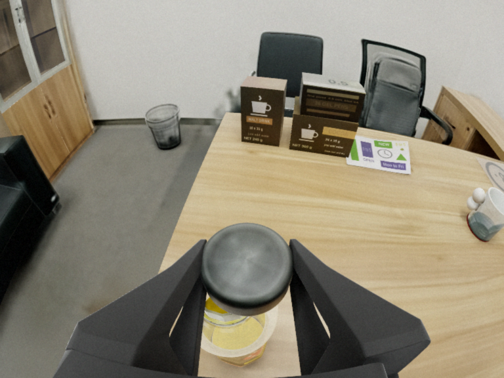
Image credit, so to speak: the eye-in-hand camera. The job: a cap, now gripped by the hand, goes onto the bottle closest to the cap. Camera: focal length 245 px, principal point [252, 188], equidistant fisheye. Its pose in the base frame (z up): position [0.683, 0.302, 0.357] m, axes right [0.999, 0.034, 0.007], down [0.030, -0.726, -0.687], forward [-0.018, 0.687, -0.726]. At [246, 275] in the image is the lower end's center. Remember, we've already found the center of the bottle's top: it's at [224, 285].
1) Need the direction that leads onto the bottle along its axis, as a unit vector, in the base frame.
[0.00, 0.00, -1.00]
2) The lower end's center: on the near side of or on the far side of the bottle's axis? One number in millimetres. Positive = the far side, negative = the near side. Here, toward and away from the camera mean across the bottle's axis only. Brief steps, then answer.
Lower end at [246, 275], bottle at [224, 285]
Gap along the axis ≈ 19.1 mm
Pushed straight on, it lands at [247, 288]
Its miss has a component of 5.9 px to the near side
Scale that way ≈ 1.65 px/mm
Offset = 5.9 / 1.65 = 3.6 mm
Answer: -3.6
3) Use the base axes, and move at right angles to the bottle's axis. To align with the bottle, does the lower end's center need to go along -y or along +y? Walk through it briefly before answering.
Move right ≈ -12.4 mm, along [0.98, 0.20, 0.00]
Move to the far side ≈ 3.6 mm, along [-0.20, 0.98, 0.00]
y: -12.4 × 0.2 + 3.6 × 0.98 = 1.0 mm
Answer: +y
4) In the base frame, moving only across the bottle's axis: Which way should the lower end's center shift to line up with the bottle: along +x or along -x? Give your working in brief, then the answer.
Move right ≈ -12.4 mm, along [0.98, 0.20, 0.00]
Move to the far side ≈ 3.6 mm, along [-0.20, 0.98, 0.00]
x: -12.4 × 0.98 + 3.6 × -0.2 = -12.9 mm
Answer: -x
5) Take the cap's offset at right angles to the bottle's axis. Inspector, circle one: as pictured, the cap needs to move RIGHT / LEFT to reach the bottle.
Left
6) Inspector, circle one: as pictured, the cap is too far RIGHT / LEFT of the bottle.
Right
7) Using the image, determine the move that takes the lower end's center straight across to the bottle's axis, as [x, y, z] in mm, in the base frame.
[-12.9, 1.1, 0.0]
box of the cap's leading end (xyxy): [204, 238, 290, 316]
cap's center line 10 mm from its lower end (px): [246, 266]
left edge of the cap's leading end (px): [203, 280]
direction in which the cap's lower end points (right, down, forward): [0.00, 0.68, 0.73]
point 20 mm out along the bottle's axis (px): [220, 271]
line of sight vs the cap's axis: 23°
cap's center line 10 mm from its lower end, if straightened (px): [246, 266]
